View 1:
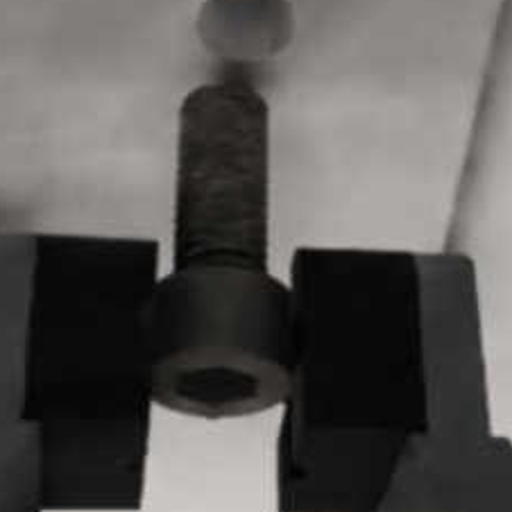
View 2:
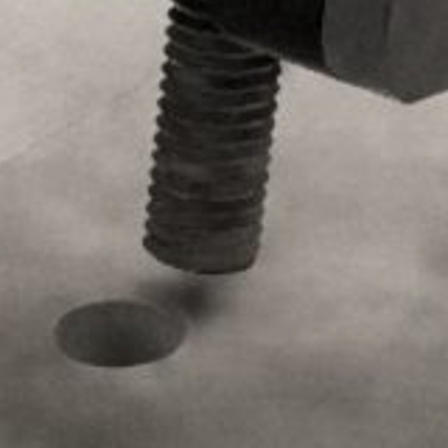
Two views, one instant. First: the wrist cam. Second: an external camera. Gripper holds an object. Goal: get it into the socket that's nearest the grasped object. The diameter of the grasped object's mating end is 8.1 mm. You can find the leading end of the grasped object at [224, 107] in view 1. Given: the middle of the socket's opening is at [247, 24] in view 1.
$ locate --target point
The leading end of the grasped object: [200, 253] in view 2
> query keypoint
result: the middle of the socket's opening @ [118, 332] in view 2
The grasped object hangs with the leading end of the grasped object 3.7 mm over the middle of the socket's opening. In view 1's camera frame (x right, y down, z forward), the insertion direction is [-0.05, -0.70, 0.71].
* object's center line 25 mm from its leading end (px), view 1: [218, 350]
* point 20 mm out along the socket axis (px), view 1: [247, 185]
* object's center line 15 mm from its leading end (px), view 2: [223, 50]
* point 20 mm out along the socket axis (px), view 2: [114, 75]
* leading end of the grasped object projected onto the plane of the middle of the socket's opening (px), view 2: [200, 298]
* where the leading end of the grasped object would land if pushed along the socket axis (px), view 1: [224, 80]

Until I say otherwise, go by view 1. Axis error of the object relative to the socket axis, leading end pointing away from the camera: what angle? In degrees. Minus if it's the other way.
-10

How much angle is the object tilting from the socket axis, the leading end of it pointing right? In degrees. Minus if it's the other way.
1

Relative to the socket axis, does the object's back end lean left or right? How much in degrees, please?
left, 1°

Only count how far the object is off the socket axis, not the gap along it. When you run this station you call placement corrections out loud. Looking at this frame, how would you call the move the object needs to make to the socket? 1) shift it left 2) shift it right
2

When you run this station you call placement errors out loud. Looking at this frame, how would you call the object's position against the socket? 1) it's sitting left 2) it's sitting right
1

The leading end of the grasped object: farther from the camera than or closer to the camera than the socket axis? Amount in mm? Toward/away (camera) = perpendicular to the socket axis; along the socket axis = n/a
farther, 6.9 mm

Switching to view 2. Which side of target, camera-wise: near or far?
Far.

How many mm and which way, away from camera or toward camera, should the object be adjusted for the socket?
4.4 mm toward the camera.

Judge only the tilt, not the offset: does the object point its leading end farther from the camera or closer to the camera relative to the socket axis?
closer
